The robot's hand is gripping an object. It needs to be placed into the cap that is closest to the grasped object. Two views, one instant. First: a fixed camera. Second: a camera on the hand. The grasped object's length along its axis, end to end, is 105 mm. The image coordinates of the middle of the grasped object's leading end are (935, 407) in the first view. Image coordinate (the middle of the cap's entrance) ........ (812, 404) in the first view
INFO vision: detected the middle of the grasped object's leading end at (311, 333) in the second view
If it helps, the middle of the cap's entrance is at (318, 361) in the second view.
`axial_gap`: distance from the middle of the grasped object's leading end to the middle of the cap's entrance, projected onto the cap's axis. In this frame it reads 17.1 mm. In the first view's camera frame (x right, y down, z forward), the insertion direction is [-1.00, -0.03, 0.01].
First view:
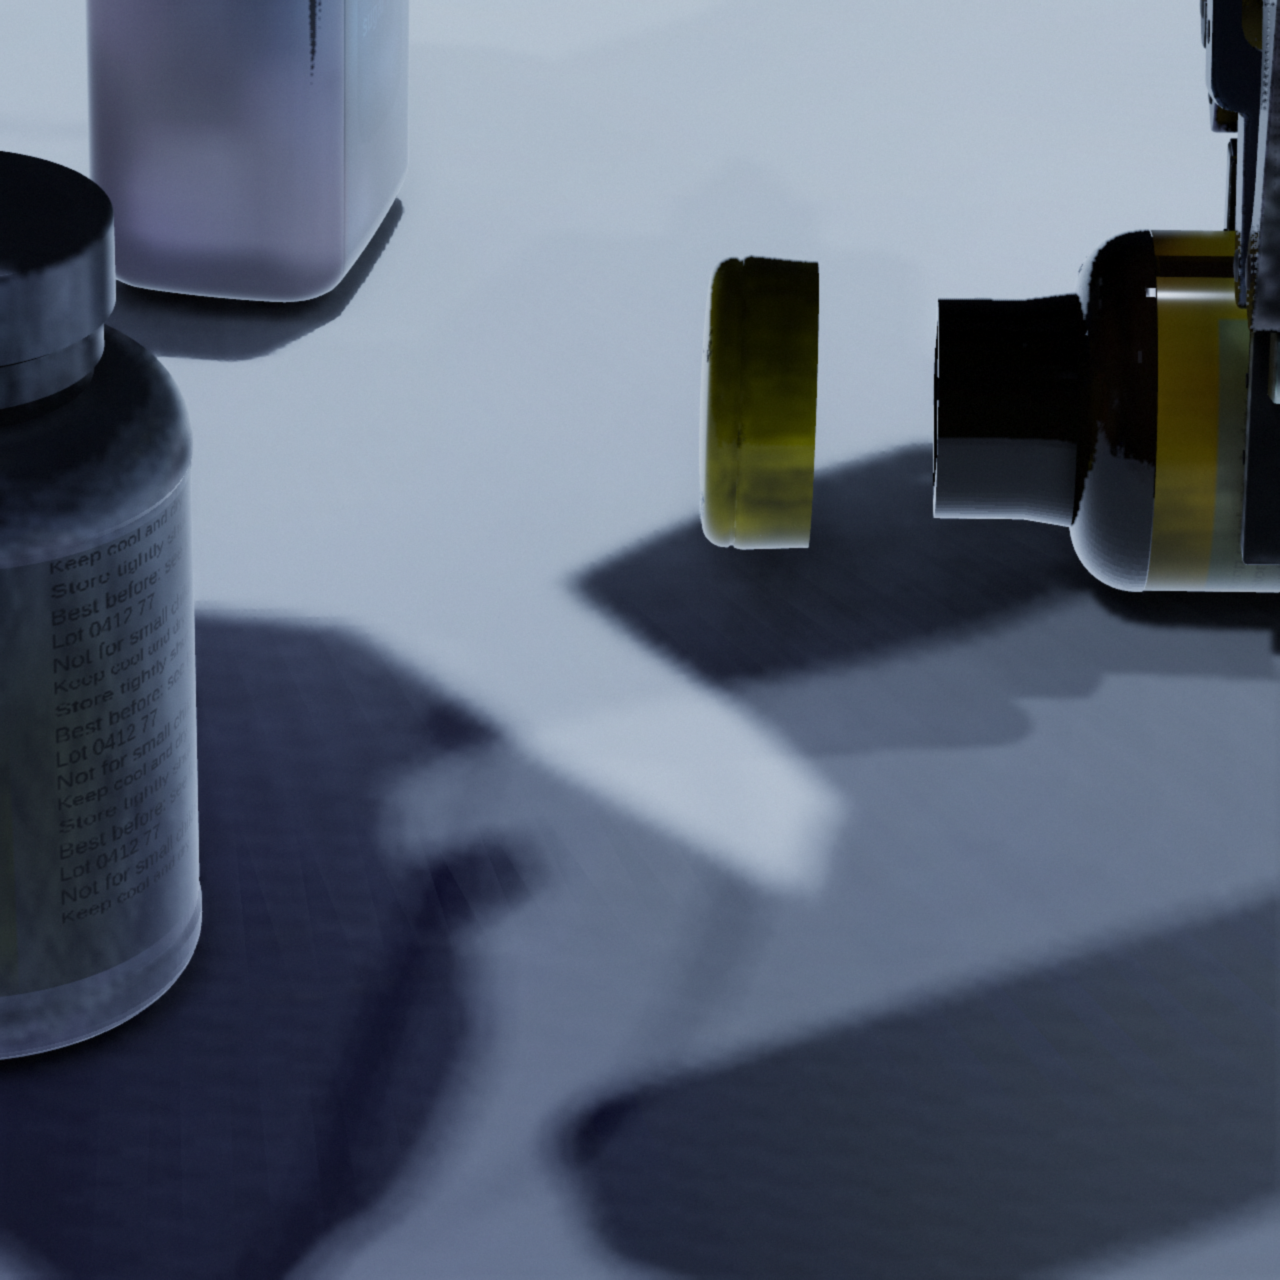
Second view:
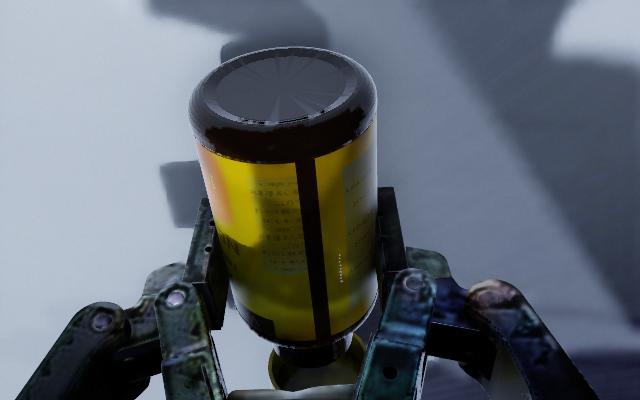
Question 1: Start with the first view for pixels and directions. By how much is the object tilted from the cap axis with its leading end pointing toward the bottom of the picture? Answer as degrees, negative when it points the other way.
1

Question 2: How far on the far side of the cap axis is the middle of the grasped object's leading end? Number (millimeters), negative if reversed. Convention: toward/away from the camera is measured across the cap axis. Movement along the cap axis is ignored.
0.9

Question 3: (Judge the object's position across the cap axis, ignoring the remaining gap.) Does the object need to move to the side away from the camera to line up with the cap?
No

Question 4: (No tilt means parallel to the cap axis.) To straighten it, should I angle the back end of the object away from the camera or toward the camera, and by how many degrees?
Away from the camera, 2 degrees

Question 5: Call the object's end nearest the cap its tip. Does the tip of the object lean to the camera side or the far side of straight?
It leans to the far side, by 2°.
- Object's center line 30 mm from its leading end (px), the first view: (1153, 410)
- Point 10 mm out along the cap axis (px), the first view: (884, 406)
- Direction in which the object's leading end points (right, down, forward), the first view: [-1.00, -0.02, 0.04]
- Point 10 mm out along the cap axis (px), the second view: (315, 345)
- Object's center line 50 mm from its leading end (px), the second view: (299, 236)
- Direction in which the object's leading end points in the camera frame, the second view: [0.07, 0.77, 0.64]
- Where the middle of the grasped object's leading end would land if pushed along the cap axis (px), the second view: (316, 361)
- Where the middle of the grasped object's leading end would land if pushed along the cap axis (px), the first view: (812, 403)

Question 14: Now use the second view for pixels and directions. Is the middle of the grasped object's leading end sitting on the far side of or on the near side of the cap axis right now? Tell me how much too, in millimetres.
Far side, 0.4 mm
